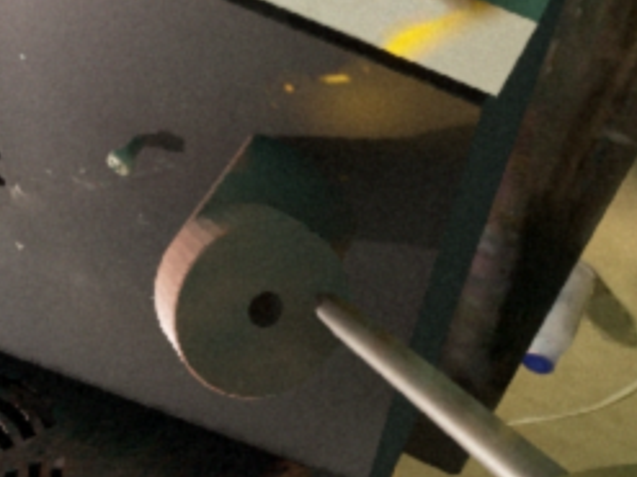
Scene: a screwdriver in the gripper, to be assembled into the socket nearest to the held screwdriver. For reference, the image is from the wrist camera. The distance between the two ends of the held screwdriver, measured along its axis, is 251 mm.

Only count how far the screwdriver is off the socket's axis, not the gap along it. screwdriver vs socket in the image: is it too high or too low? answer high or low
high
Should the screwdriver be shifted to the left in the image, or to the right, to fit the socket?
It should be shifted to the left.
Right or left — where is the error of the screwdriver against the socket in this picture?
Right
